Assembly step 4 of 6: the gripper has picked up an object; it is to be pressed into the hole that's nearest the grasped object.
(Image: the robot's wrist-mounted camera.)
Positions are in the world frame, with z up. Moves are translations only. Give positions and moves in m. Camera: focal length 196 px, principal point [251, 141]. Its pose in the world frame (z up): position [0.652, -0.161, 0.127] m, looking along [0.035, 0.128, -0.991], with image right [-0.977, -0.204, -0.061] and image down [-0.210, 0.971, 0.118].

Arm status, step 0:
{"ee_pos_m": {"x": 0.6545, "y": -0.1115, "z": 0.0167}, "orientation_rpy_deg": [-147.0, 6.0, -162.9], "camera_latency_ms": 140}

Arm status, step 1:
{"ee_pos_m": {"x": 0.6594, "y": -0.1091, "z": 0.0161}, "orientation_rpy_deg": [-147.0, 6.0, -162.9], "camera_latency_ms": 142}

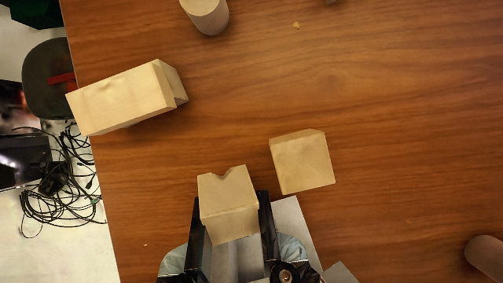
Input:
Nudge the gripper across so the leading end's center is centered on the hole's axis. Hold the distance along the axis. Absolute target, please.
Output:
{"x": 0.6503, "y": -0.1067, "z": 0.0265}
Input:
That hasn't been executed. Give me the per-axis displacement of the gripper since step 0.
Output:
{"x": 0.0049, "y": 0.0024, "z": -0.0006}
